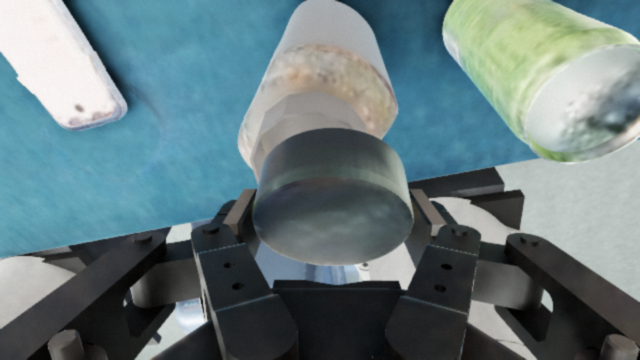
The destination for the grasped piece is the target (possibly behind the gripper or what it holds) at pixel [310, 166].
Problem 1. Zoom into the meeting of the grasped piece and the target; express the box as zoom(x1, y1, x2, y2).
zoom(210, 40, 490, 320)
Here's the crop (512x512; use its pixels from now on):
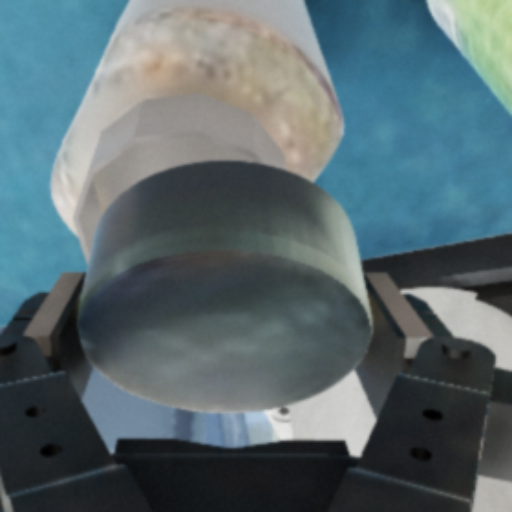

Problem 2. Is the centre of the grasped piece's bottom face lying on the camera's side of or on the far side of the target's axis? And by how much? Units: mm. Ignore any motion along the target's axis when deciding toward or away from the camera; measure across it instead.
Camera's side, 1.0 mm

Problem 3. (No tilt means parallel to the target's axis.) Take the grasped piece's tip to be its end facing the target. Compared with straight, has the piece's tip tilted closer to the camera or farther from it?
Closer to the camera.

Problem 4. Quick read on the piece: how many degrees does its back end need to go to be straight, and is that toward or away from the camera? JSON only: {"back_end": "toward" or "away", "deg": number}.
{"back_end": "toward", "deg": 12}

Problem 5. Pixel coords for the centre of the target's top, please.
[183, 231]

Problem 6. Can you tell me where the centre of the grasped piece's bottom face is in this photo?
[223, 259]

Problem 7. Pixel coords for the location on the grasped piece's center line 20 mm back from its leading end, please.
[224, 330]

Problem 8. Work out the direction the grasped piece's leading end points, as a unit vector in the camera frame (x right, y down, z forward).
[0.02, -0.76, 0.65]

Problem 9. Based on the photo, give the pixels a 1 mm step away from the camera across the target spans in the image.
3.3

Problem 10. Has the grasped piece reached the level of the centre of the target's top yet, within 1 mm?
No

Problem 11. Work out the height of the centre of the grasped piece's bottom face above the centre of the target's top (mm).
11.8 mm

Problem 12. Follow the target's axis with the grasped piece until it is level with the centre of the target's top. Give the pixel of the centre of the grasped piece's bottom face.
[224, 229]
